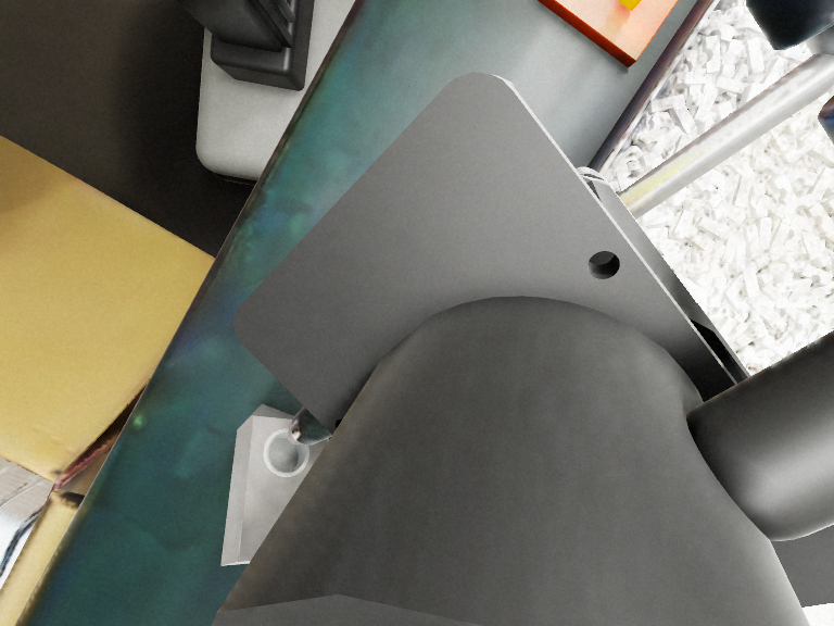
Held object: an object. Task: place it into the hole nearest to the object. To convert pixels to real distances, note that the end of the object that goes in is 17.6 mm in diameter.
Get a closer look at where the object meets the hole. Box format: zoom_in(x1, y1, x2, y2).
zoom_in(240, 400, 350, 510)
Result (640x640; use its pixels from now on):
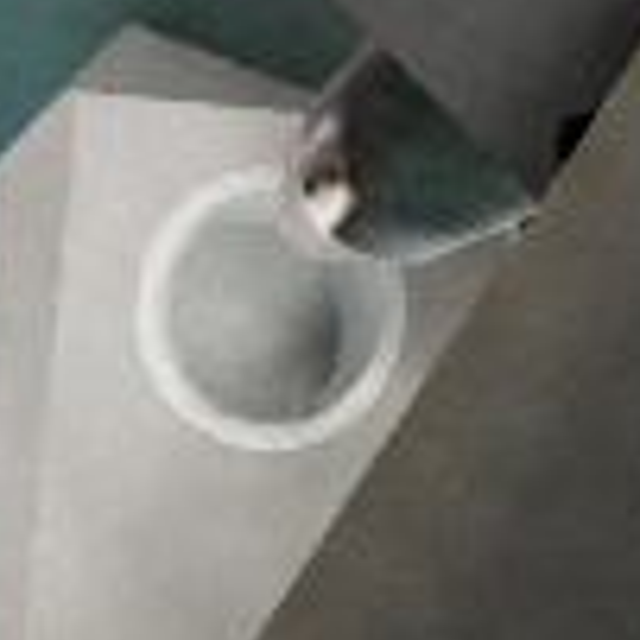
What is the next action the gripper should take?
Swing the object's rear end 10 degrees left and 9 degrees toward the bottom of the picture, pivoting on its leading end. Shift the object 1.6 mm left and 7.8 mm toward the bottom of the picture. Then guide it straight in.
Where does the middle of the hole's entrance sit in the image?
(275, 304)
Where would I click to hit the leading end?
(319, 212)
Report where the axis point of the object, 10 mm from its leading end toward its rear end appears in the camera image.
(383, 169)
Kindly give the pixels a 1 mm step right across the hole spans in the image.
10.9
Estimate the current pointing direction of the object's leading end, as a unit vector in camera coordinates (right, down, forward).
[-0.71, 0.53, 0.47]
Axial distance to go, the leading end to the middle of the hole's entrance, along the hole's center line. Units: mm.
3.1 mm
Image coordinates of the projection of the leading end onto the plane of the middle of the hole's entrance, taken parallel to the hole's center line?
(306, 221)
